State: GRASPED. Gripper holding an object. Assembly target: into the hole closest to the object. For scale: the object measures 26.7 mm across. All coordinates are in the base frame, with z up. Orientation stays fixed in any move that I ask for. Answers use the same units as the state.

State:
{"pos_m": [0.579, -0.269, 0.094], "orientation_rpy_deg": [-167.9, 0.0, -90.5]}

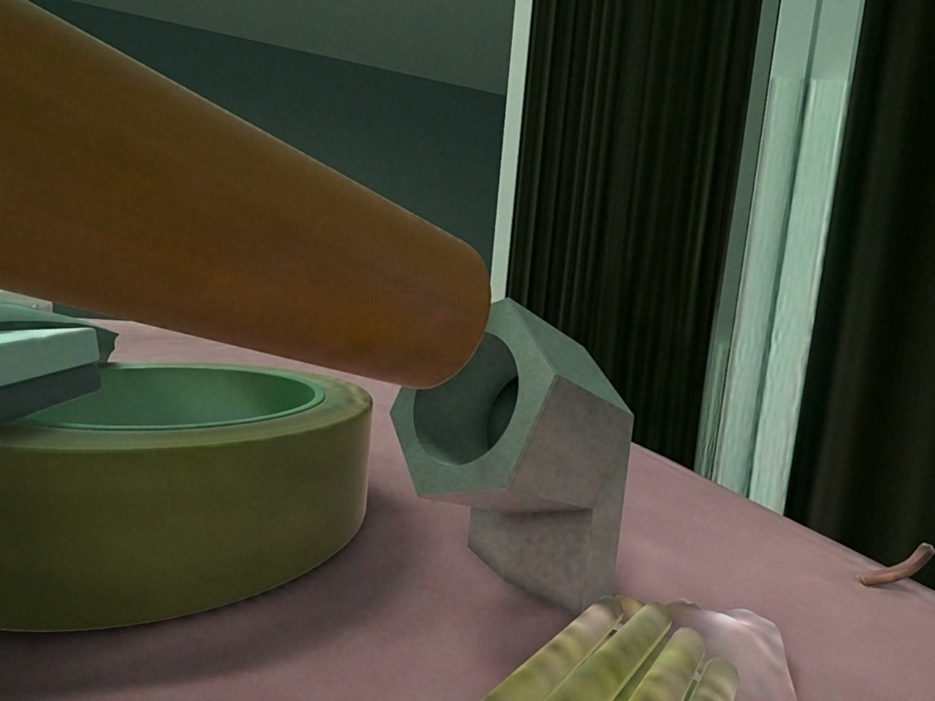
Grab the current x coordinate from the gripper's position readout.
0.579
